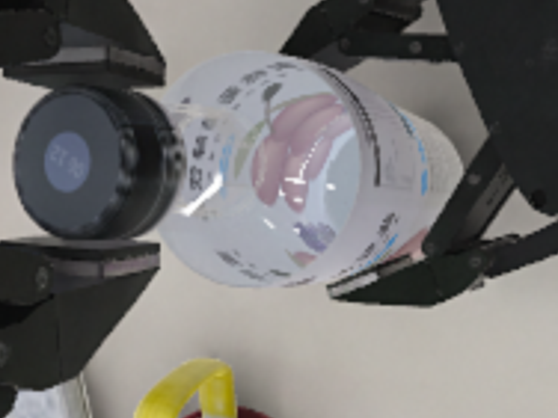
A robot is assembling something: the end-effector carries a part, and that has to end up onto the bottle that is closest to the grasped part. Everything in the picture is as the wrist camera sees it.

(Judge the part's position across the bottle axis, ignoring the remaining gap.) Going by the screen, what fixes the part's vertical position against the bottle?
Bring it higher
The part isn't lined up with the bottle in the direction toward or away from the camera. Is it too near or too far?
Too far
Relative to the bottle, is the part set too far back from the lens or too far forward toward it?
Too far back from the lens, 4.4 mm.
